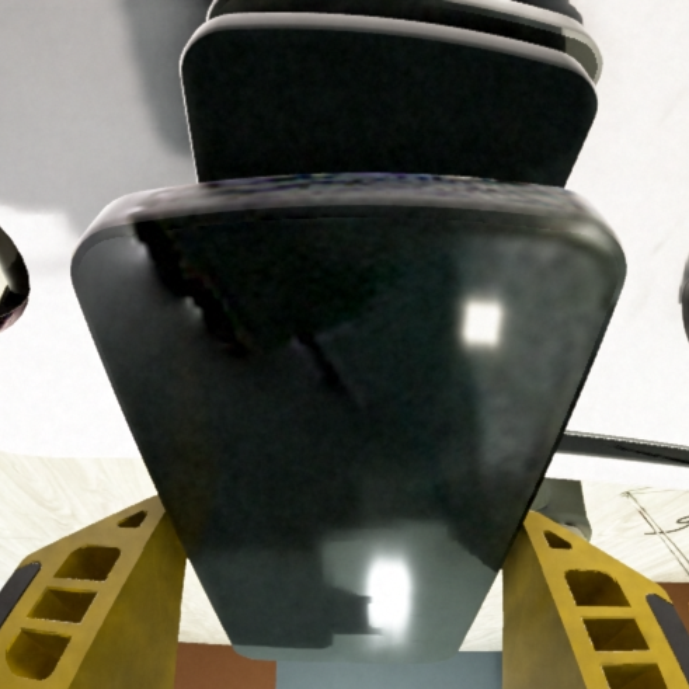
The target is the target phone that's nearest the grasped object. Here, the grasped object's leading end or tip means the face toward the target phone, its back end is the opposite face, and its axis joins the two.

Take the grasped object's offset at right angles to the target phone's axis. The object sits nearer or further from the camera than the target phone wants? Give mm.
Further, 4.3 mm.
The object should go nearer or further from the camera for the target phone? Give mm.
Nearer, 4.3 mm.
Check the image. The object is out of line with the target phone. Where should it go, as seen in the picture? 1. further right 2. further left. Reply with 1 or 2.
1
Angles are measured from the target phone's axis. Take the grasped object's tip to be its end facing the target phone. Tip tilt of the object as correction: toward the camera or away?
As correction, the tip should be tilted 14° toward the camera.
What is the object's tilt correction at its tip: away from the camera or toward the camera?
The tip needs 14° toward the camera.
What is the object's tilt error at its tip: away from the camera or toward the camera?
The tip is off by 14° away from the camera.
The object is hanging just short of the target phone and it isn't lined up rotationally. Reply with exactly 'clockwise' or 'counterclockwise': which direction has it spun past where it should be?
counterclockwise
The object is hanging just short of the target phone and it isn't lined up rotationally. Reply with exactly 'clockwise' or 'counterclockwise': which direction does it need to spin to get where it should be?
clockwise
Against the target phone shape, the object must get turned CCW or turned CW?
CW
